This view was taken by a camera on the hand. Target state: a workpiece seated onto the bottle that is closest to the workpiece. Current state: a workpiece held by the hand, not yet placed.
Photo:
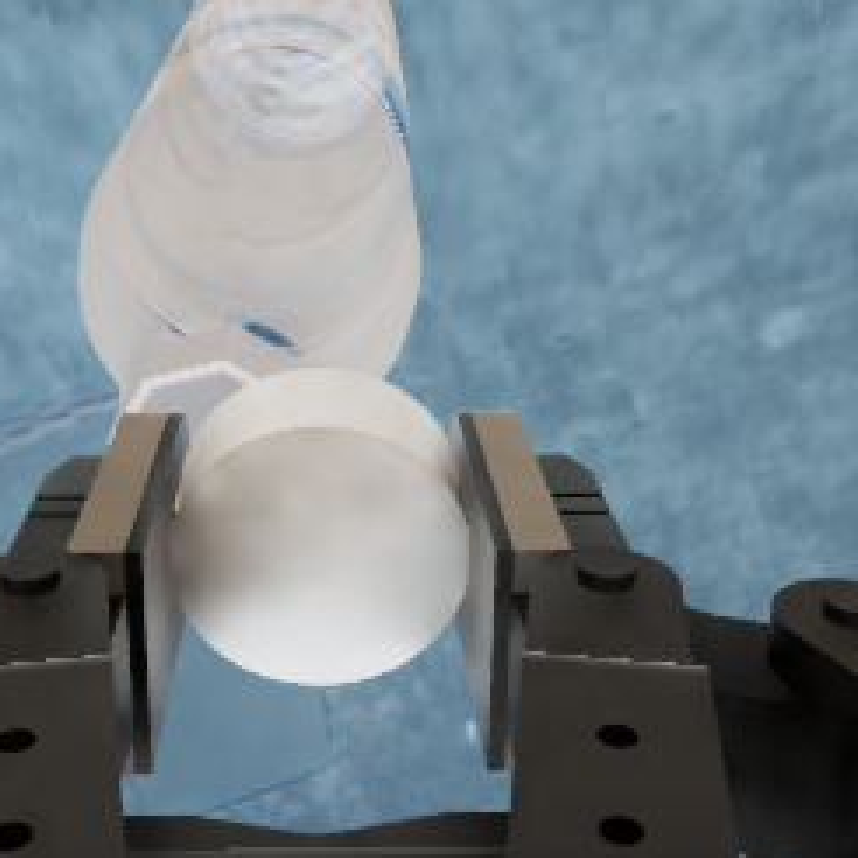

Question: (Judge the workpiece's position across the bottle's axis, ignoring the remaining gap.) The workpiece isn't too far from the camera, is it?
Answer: No, it isn't.
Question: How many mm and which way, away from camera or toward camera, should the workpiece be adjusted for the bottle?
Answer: 5 mm away from the camera.
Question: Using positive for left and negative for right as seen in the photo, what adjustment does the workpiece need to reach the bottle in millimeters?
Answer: +12 mm
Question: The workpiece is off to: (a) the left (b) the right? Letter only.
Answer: b
